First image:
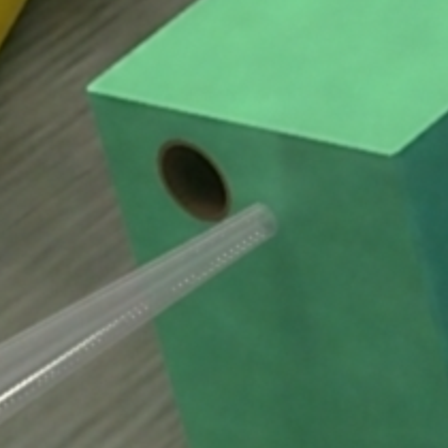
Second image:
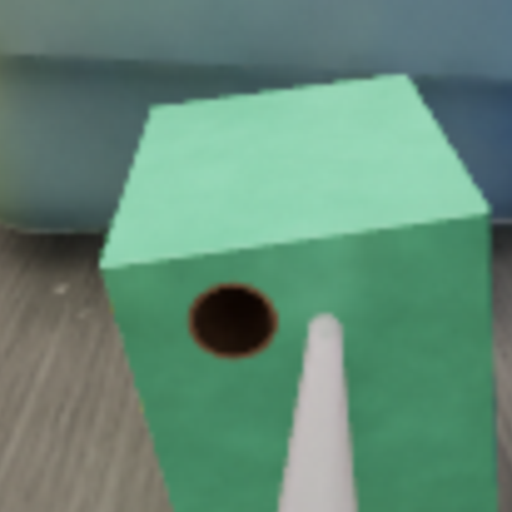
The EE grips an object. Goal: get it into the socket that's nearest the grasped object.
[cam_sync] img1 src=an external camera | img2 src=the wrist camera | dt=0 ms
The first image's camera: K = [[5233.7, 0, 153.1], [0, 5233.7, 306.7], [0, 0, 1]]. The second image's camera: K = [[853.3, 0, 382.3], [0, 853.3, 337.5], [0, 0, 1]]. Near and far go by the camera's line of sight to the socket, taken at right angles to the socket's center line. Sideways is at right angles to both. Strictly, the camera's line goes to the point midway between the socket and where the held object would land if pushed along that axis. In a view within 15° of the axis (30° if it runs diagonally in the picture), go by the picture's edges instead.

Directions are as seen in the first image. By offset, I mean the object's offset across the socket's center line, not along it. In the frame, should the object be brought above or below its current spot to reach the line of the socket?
Above
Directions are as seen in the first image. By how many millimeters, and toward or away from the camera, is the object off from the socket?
6 mm toward the camera.
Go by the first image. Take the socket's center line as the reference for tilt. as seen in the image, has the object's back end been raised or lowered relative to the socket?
it's been raised.
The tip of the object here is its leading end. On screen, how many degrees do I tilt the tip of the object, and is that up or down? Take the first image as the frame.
6°, up
